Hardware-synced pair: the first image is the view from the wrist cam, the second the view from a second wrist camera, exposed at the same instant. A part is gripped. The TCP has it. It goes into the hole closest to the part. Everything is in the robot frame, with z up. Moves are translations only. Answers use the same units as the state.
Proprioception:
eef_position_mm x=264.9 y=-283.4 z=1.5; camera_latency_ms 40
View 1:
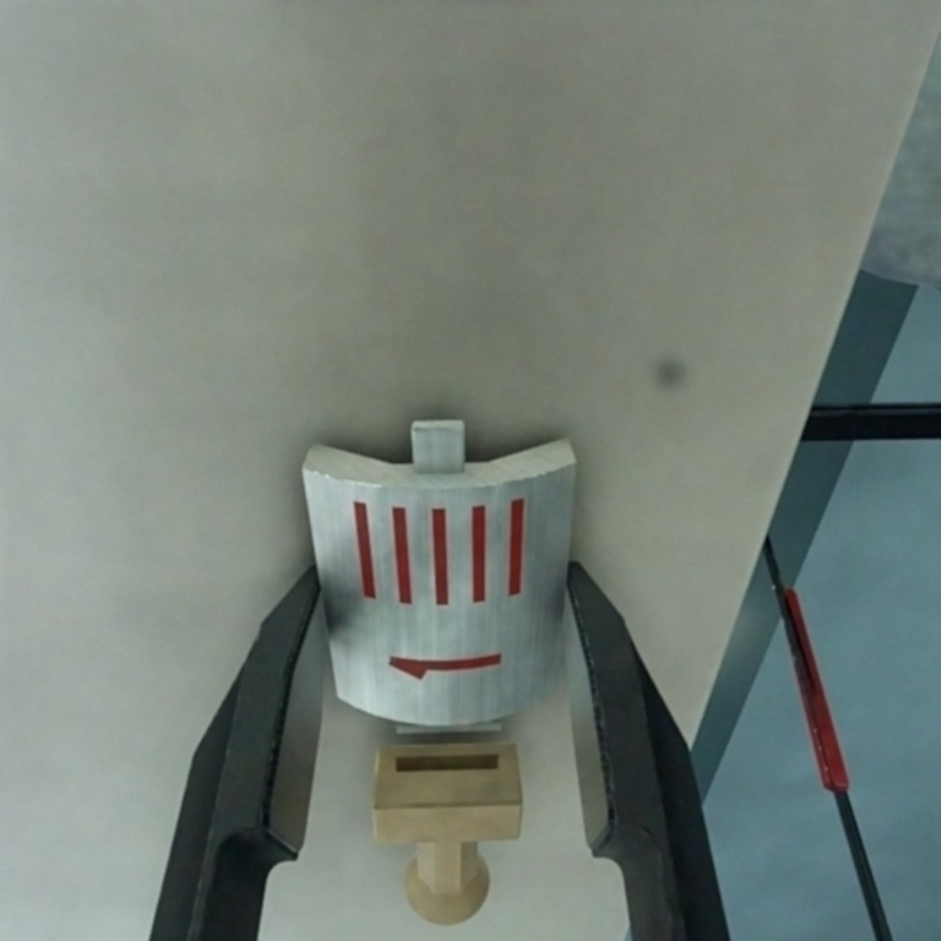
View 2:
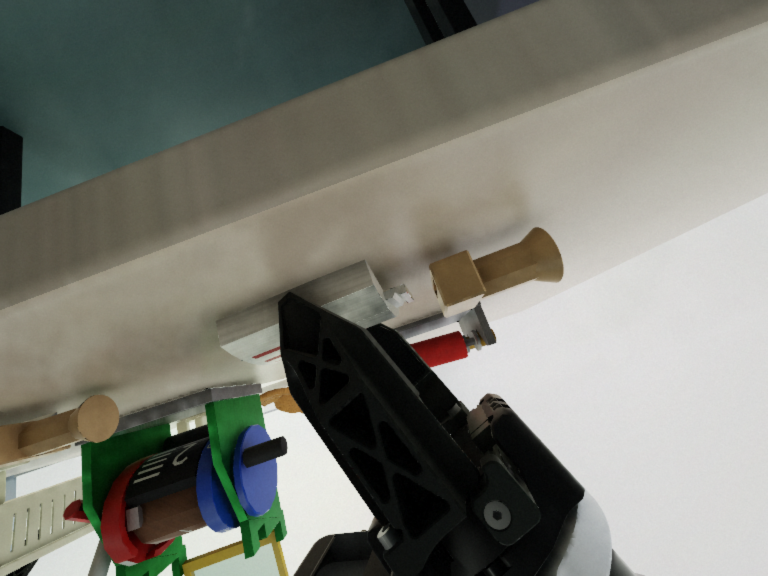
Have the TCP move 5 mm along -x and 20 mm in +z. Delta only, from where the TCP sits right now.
x=-5.0 y=0.0 z=20.0
